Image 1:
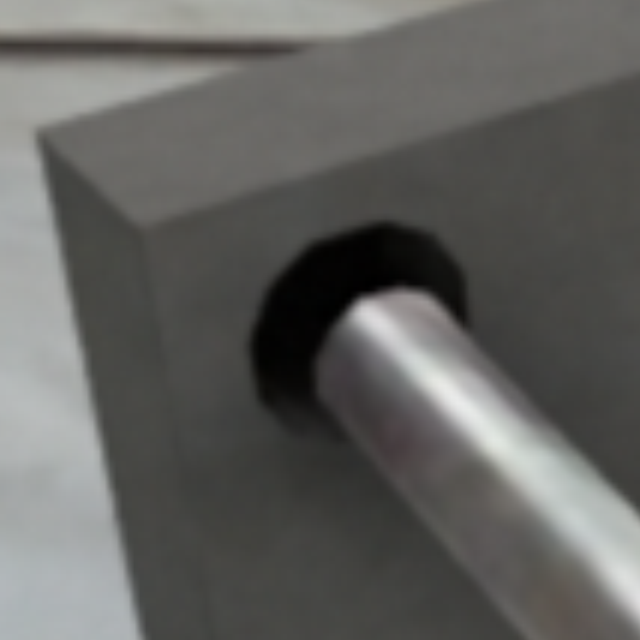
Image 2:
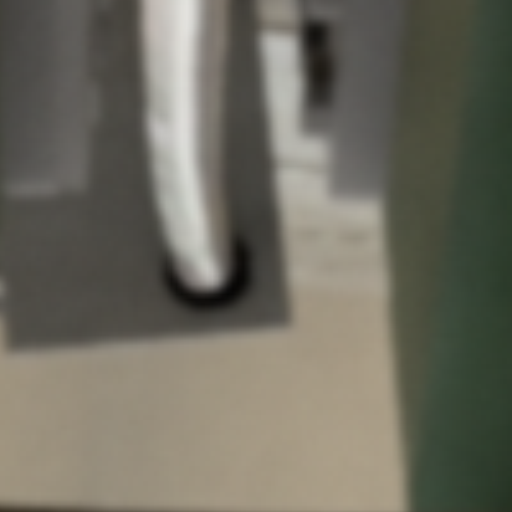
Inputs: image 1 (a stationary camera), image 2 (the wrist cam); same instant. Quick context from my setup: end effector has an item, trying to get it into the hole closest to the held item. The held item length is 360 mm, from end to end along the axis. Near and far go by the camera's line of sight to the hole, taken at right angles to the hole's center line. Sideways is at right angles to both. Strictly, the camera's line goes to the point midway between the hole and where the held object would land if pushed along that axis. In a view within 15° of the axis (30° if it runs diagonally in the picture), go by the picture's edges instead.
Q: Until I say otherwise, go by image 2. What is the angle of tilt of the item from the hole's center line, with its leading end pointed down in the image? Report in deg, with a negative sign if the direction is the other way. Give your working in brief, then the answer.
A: Leading end at (204, 262)
50 mm back along its center line: (208, 170)
If it were straight, that would be at (200, 235)
The difference has a component of 65.4 px up in the image
At about 6.9 px/mm, that's 65.4 / 6.9 = 9.5 mm
Its rear end leans asin(9.5 / 50) = 11° that way, so its leading end points down in the image
So: 11
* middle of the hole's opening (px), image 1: (361, 334)
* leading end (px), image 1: (381, 354)
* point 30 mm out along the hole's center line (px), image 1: (609, 548)
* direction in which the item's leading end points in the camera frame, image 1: [-0.42, -0.66, 0.63]
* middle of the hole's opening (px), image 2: (208, 267)
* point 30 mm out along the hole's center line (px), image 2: (206, 253)
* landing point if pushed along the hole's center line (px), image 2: (204, 262)
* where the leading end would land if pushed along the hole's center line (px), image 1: (370, 344)
